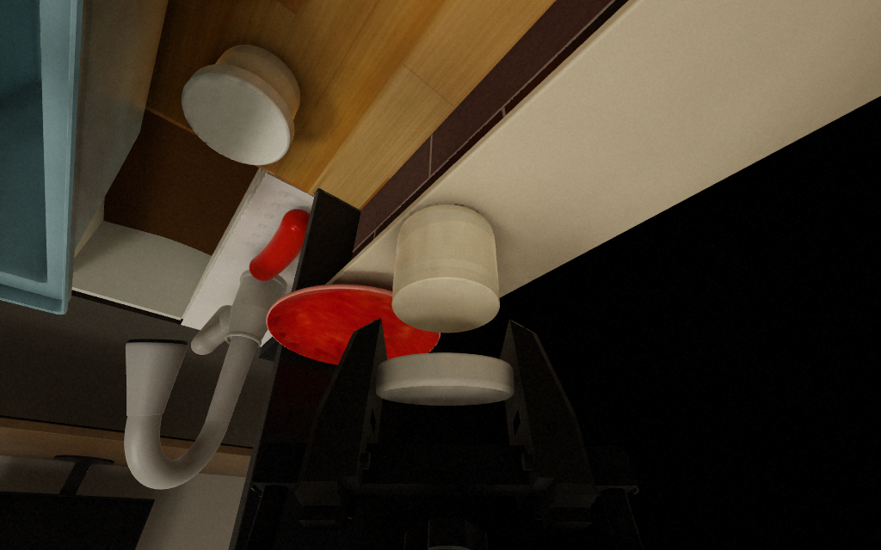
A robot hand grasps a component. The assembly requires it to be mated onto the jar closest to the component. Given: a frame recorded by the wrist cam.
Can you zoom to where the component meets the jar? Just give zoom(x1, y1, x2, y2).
zoom(350, 230, 550, 430)
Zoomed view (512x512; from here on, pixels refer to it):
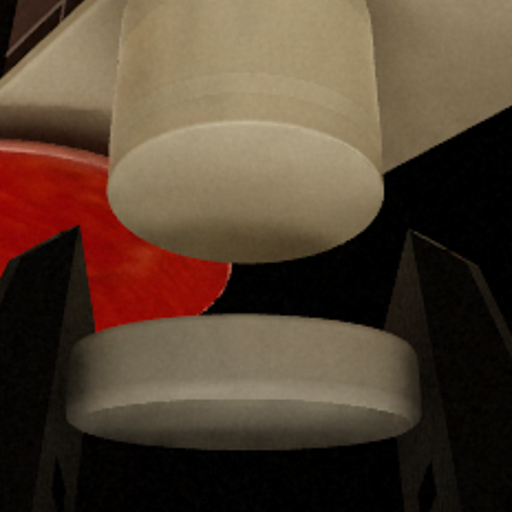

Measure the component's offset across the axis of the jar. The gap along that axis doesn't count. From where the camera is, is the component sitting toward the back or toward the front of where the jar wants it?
back

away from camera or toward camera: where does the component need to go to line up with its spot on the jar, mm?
toward camera, 3.1 mm

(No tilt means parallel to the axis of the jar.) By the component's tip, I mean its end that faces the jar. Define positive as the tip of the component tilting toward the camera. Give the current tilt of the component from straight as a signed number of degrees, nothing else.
9

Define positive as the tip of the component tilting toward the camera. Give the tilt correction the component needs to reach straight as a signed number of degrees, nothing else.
-9
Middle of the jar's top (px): (245, 202)
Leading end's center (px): (242, 358)
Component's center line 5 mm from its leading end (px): (242, 397)
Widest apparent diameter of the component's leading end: 347 px
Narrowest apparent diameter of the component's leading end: 77 px
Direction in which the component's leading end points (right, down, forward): [0.01, -0.89, 0.45]
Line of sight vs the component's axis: 78 degrees
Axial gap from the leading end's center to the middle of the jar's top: 21.7 mm
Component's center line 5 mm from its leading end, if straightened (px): (242, 396)
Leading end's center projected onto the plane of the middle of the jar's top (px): (243, 213)
